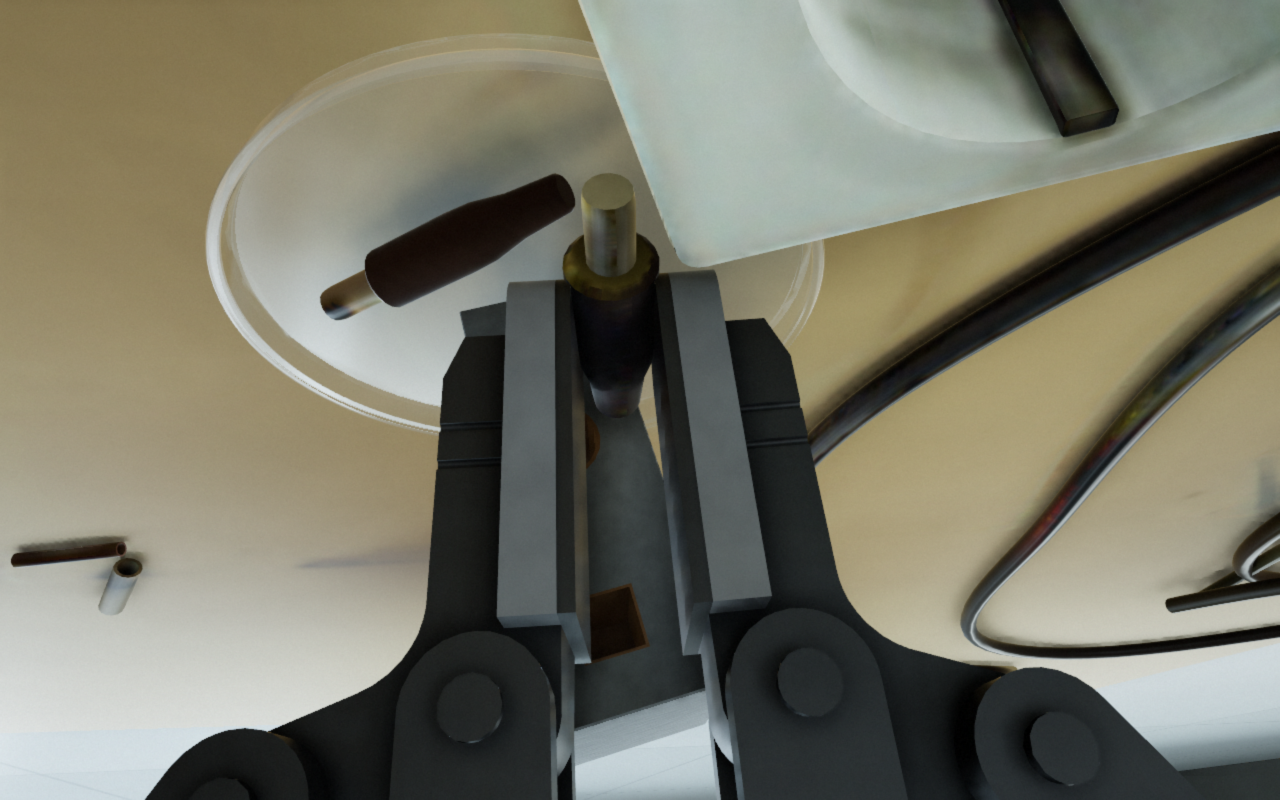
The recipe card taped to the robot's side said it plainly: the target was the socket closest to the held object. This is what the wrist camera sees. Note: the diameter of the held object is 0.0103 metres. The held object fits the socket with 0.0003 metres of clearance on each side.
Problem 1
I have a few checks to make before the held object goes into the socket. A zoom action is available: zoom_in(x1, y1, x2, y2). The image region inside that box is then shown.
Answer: zoom_in(470, 200, 790, 520)
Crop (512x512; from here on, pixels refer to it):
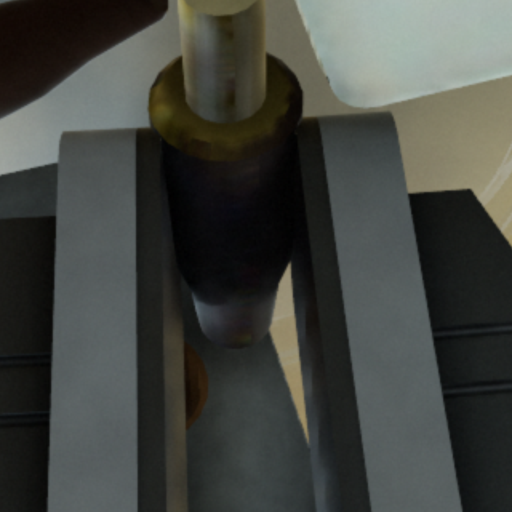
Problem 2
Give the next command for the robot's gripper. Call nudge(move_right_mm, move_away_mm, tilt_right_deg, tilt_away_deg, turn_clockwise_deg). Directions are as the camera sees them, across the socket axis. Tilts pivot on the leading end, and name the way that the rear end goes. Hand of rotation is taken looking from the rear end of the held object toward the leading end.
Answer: nudge(-8.7, -1.1, 1, -2, 0)
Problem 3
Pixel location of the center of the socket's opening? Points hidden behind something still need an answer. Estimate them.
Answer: (141, 386)
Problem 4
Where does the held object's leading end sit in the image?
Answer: (235, 320)
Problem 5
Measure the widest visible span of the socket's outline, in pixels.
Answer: 122 px
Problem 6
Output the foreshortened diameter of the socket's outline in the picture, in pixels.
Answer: 107 px
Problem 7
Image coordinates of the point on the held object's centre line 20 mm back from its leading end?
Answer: (229, 174)
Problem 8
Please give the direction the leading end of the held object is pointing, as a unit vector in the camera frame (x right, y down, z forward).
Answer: [0.00, 0.53, 0.85]
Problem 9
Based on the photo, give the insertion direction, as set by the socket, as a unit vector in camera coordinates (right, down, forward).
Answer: [-0.02, 0.50, 0.87]
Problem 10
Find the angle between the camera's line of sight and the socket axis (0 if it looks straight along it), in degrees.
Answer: 27°
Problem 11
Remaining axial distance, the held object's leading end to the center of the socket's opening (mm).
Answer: 8.7 mm
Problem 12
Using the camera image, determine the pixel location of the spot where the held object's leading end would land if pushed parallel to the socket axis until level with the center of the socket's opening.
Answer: (236, 368)
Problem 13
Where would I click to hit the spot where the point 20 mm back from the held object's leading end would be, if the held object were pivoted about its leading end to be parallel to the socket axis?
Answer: (234, 181)
